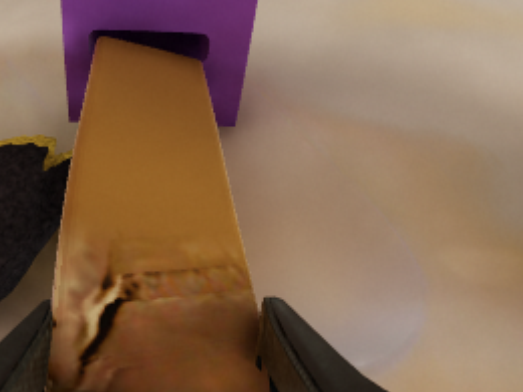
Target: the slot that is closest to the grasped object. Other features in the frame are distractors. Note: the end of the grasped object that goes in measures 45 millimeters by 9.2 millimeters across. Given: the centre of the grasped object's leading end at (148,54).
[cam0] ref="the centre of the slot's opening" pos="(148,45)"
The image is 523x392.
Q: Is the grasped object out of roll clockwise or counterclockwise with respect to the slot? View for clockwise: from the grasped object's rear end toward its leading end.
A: clockwise

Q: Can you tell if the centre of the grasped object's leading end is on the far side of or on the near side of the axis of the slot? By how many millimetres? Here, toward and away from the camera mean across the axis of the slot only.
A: 2.9 mm to the far side

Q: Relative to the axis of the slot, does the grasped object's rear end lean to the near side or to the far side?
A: near side

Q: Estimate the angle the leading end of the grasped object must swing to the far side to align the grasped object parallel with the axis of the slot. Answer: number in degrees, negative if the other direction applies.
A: -4

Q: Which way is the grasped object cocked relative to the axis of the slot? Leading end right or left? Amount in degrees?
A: 1 degree left

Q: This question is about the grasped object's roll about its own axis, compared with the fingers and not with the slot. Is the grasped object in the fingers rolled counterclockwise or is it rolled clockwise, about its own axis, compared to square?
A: clockwise
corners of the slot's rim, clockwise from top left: (88,29), (210,33), (207,62), (89,59)
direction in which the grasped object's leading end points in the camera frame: [-0.04, -0.67, 0.74]
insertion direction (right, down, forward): [-0.02, -0.72, 0.69]
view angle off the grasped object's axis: 25 degrees
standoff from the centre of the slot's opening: 2.2 mm
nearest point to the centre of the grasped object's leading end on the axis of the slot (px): (148,48)
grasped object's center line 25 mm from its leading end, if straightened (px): (148,87)
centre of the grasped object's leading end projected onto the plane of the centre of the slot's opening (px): (148,51)
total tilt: 5 degrees
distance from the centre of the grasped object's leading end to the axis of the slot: 2.9 mm
